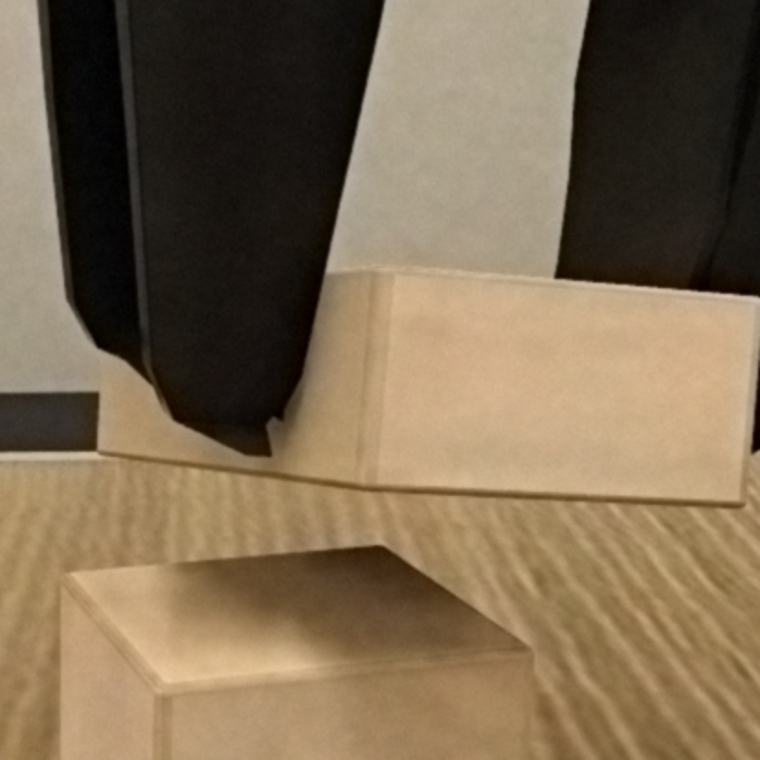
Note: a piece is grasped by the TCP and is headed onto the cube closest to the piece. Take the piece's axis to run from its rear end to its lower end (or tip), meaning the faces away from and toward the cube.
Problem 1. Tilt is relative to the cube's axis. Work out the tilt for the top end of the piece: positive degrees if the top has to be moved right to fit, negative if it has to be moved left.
-2.9°
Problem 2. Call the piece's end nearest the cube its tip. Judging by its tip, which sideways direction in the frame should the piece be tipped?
Right
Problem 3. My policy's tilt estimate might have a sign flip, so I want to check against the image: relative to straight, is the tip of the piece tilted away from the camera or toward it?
The tip is tilted toward the camera.
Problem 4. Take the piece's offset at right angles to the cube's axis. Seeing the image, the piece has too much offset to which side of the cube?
The right
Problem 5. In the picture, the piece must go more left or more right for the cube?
More left
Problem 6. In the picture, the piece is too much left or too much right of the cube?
Too much right
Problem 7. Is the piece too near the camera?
No
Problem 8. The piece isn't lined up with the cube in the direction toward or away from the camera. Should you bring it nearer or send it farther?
Nearer
